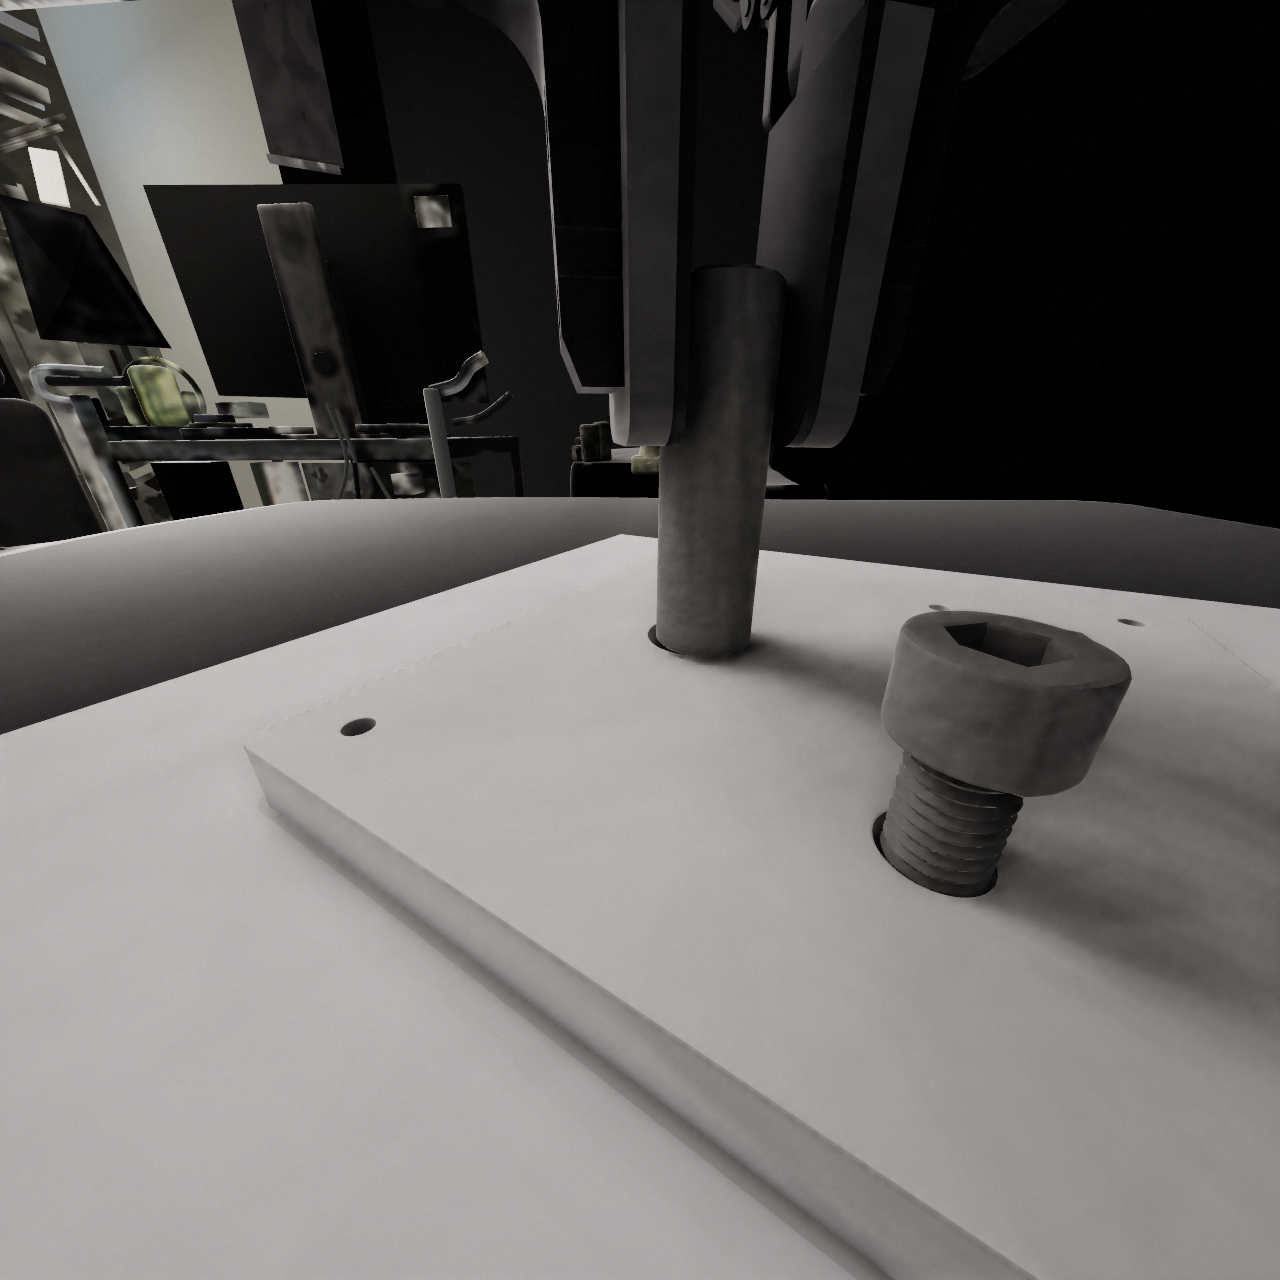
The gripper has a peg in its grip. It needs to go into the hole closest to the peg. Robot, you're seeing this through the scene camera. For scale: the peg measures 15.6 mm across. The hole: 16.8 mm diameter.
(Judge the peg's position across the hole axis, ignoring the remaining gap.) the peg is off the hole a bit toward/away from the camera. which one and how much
toward, 2.8 mm
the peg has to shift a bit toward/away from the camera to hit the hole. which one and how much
away, 2.8 mm
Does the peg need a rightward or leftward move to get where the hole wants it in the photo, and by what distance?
Leftward, 1.0 mm
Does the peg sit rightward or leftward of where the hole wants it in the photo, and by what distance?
Rightward, 1.0 mm
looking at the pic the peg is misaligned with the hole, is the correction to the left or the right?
to the left
